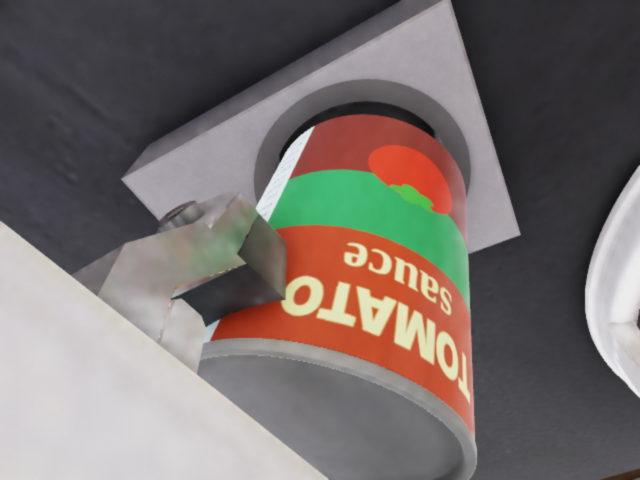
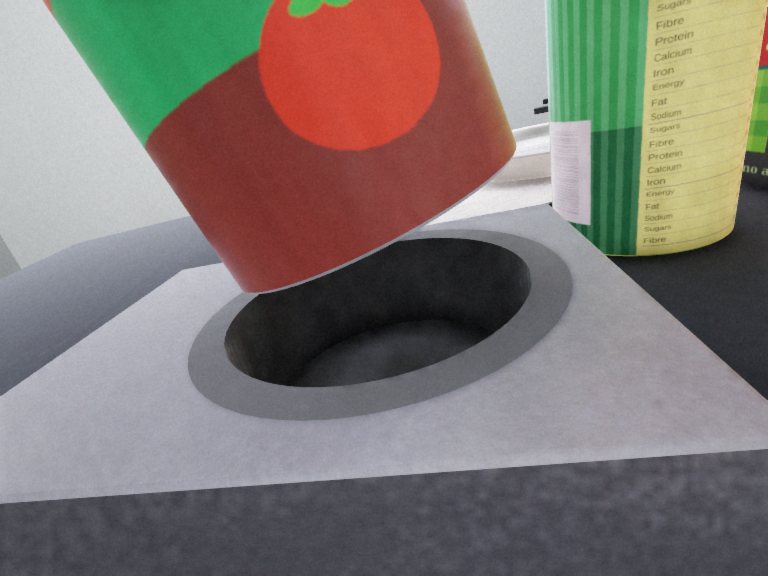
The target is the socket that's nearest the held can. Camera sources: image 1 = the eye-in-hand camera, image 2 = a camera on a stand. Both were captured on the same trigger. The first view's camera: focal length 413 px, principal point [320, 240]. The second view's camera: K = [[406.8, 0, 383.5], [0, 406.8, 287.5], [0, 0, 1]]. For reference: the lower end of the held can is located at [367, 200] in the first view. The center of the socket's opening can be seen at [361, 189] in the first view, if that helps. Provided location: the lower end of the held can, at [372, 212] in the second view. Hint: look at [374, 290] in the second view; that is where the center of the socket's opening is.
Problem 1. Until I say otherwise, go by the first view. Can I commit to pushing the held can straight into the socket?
Not yet. Tilt the held can's rear end 14° right and 5° to the near side, pivoting on its leading end. Move the held can 1.5 mm left and 4.9 mm to the far side. Then push it straight in.
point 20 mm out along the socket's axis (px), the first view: [365, 219]
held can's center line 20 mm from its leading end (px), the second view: [326, 123]
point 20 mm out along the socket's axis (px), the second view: [352, 204]
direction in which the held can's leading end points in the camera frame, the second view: [0.45, 0.83, 0.34]
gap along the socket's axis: 16.6 mm
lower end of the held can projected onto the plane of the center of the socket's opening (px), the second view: [388, 281]
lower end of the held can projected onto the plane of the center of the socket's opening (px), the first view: [363, 177]
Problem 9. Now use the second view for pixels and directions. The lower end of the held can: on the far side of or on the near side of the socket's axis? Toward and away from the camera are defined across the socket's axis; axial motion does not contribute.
far side
